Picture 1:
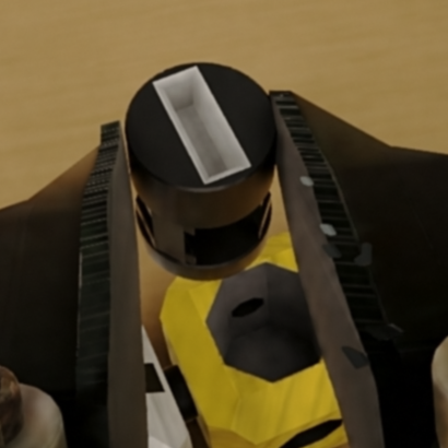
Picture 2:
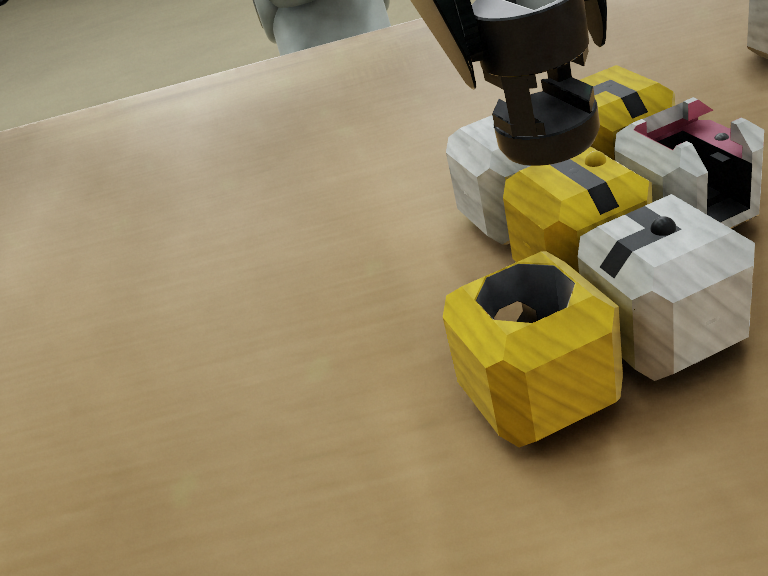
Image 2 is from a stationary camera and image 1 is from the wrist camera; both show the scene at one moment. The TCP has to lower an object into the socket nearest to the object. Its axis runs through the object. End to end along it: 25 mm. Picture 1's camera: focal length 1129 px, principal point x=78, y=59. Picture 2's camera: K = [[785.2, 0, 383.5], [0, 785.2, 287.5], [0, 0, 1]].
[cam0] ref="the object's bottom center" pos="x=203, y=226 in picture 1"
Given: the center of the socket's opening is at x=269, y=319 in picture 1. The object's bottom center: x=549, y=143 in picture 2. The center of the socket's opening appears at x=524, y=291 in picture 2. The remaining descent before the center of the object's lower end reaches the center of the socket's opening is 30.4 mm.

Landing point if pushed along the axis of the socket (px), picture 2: x=565, y=285
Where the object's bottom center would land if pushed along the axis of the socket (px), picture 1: x=217, y=318
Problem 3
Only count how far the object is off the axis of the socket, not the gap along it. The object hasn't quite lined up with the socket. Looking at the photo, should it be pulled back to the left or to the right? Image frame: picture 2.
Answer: It should be pulled back to the left.
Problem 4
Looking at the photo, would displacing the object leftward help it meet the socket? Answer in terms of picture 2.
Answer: Yes
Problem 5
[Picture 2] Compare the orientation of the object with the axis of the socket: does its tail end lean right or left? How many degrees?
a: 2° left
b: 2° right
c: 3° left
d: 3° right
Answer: c
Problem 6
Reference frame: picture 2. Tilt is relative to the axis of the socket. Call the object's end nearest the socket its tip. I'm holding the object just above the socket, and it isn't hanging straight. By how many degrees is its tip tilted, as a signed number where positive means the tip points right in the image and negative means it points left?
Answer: 3°
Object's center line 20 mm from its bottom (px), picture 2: x=529, y=29
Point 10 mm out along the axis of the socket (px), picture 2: x=518, y=249
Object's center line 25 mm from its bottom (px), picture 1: x=200, y=124
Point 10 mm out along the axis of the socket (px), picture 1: x=267, y=291
